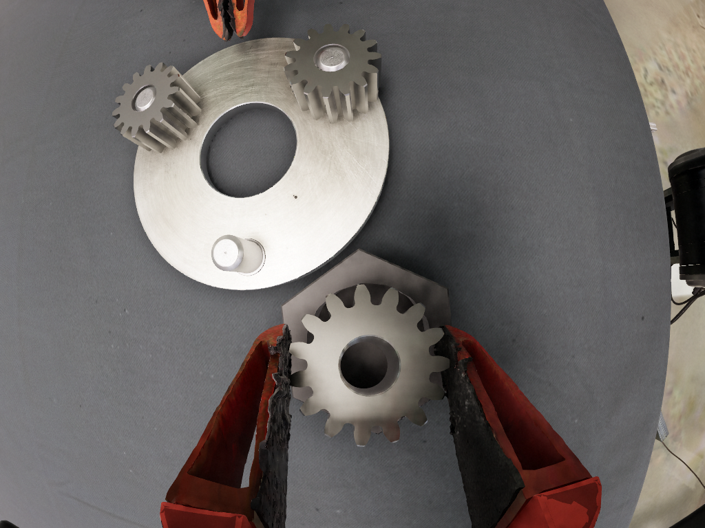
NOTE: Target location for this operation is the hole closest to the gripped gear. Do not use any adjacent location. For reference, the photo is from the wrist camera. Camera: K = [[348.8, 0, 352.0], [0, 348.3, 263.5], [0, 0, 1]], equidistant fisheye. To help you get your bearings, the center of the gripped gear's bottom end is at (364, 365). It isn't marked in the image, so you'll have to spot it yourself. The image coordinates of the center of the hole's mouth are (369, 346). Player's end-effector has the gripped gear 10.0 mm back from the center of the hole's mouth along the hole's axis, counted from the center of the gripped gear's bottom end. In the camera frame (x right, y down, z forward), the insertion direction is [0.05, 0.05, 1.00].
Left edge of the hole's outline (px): (306, 345)
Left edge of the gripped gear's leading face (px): (298, 363)
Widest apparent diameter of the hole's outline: 125 px
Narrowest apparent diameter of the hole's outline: 121 px
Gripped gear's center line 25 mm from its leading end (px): (369, 365)
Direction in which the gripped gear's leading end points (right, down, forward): [-0.03, 0.28, 0.96]
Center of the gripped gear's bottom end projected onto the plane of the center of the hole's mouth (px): (364, 358)
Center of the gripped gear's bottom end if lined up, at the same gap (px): (368, 351)
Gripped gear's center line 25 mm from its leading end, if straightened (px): (361, 388)
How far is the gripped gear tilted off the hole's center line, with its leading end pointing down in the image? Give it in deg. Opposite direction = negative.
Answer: 13
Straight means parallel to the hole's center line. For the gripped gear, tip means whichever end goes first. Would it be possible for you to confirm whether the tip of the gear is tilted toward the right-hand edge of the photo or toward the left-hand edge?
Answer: It is tilted toward the left-hand edge.
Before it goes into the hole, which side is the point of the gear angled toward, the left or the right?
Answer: It's angled toward the left.
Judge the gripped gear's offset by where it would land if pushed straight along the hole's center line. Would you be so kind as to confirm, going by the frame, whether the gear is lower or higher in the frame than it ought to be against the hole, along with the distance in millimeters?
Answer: Lower, 4.5 mm
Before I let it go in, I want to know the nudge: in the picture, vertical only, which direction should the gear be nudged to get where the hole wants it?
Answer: Up
